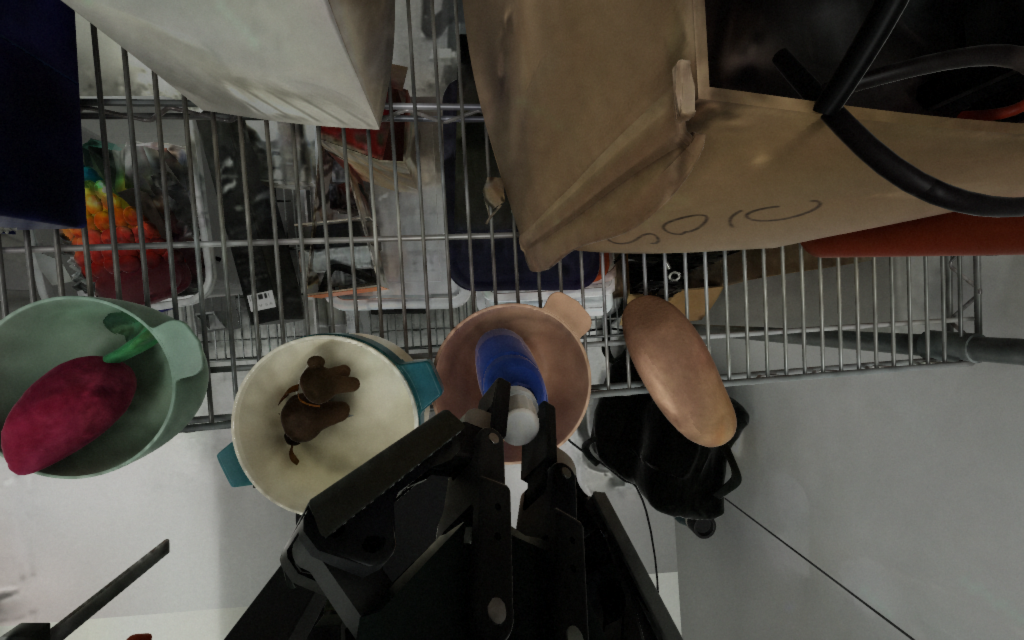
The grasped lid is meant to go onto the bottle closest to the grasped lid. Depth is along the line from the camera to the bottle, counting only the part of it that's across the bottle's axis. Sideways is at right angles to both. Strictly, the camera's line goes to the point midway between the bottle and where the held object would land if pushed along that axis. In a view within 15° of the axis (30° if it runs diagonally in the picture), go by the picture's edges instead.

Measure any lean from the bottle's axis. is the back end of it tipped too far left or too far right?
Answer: left
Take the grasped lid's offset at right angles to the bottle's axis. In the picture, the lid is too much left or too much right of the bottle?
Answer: Too much left
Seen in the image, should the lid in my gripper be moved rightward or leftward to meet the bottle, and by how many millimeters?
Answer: Rightward, 3.8 mm
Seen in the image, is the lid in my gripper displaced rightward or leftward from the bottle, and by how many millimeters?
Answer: Leftward, 3.8 mm
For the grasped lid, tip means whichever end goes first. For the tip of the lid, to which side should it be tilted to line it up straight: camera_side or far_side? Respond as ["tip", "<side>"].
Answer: ["tip", "far_side"]
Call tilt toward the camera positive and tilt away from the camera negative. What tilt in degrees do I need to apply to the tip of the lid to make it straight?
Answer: -7.8°
